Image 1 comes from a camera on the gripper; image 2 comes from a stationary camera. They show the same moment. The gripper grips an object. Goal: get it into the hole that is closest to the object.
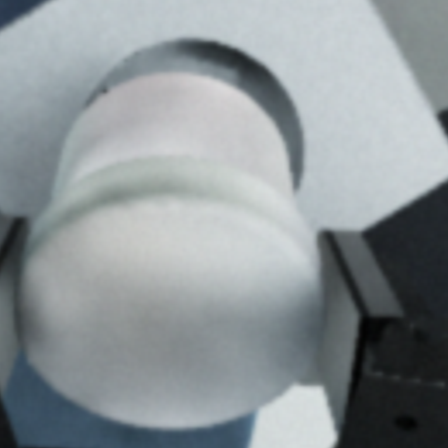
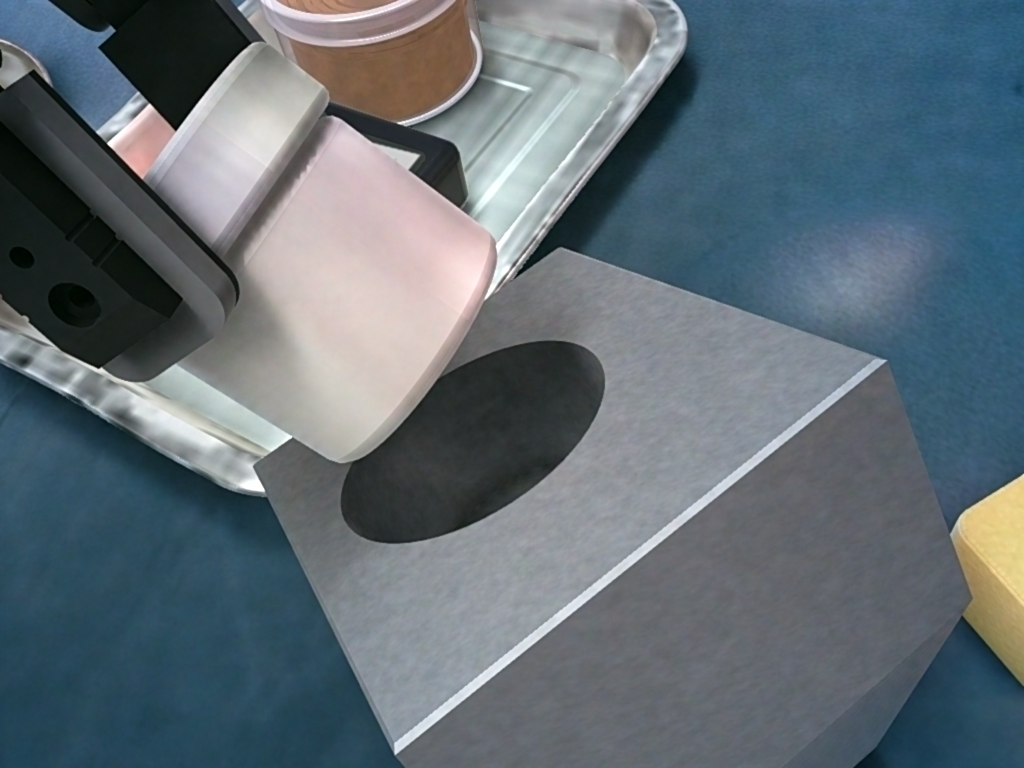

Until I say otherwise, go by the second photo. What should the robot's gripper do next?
Swing the object's back end 22° to the right and 9° toward the viewer, pivoting on its leading end. Move the object 3.0 mm toward the viewer. Then guide it straight in.
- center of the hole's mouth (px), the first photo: [189, 154]
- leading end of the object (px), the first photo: [174, 168]
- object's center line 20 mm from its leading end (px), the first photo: [172, 225]
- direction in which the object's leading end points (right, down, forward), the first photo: [0.05, -0.44, 0.90]
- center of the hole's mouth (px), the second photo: [468, 433]
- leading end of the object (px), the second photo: [419, 351]
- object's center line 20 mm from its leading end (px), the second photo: [321, 284]
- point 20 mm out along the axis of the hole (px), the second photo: [412, 345]
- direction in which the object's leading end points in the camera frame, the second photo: [0.78, 0.54, 0.32]
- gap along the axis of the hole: 17.1 mm
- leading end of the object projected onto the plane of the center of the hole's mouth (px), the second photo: [466, 425]
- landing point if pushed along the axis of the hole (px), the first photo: [177, 157]
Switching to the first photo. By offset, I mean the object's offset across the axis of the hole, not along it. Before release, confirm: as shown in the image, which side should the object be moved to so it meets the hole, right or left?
Right
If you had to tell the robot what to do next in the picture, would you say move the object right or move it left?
I'd say move it right.
